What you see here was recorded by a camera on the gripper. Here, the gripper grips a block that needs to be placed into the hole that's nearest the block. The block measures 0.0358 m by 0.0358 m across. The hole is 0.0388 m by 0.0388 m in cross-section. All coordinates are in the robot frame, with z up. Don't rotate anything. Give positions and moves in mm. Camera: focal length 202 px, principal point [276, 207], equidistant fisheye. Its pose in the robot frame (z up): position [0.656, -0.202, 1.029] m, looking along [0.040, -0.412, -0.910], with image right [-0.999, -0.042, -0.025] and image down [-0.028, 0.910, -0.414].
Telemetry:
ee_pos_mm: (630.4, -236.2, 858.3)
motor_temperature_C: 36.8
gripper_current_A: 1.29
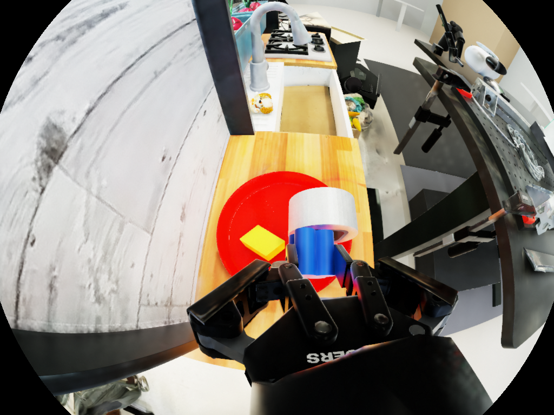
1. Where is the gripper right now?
(630.4, -236.2, 858.3)
